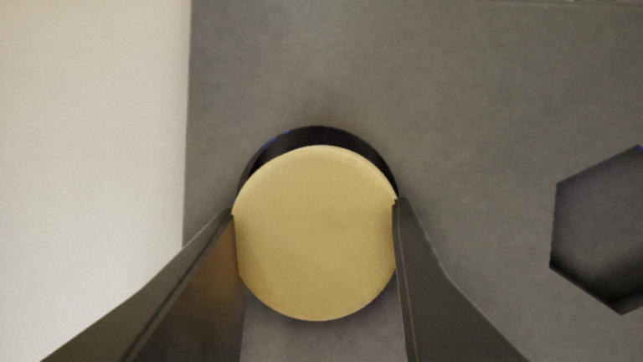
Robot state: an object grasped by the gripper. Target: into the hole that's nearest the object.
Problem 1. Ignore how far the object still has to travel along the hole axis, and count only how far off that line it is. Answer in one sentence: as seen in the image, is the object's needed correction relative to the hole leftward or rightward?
Its needed correction is leftward.
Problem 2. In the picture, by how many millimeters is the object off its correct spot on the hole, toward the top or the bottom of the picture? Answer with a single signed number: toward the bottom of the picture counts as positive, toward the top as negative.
+3.1 mm
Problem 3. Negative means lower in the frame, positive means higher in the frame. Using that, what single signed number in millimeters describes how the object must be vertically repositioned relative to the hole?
+3.1 mm
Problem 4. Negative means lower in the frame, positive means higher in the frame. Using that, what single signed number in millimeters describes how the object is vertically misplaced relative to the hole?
-3.1 mm
